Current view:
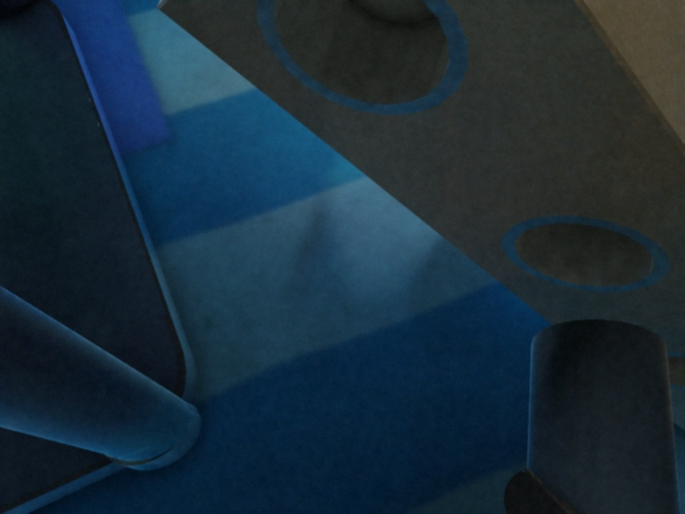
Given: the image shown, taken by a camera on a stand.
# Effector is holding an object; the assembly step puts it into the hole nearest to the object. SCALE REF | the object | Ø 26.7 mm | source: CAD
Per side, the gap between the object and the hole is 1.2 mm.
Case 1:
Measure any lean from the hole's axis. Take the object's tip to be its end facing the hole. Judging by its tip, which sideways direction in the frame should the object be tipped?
Right
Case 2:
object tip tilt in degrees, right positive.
-9
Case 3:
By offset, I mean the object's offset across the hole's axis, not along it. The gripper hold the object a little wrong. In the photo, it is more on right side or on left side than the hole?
Right side
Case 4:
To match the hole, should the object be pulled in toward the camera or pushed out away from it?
Pulled in
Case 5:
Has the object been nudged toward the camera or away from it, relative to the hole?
Away from it
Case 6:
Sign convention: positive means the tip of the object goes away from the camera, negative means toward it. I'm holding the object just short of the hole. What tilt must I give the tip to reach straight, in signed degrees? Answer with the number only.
-6
